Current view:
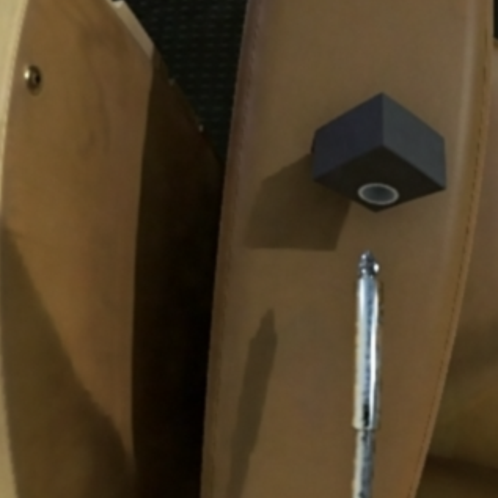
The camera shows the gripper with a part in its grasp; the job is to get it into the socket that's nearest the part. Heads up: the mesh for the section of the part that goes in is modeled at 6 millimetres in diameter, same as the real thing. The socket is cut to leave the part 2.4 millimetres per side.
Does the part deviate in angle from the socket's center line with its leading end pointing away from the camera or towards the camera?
Towards
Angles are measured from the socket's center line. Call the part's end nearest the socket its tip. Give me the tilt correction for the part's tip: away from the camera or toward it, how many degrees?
Away from the camera, 4°
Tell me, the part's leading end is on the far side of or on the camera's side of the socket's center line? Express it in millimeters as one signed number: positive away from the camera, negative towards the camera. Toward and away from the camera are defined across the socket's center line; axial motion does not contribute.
-3.2
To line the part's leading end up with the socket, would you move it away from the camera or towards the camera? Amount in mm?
3.2 mm away
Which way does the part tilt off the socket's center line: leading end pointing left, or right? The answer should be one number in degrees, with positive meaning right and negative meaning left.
-3
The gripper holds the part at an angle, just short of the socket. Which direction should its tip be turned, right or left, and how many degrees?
Right, 3 degrees
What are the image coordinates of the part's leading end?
[367, 250]
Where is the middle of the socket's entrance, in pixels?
[378, 194]
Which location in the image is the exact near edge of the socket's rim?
[378, 185]
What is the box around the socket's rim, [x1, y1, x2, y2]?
[361, 185, 395, 202]
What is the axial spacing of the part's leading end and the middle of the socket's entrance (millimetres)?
24.4
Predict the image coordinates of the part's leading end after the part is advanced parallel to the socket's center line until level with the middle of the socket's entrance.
[369, 188]
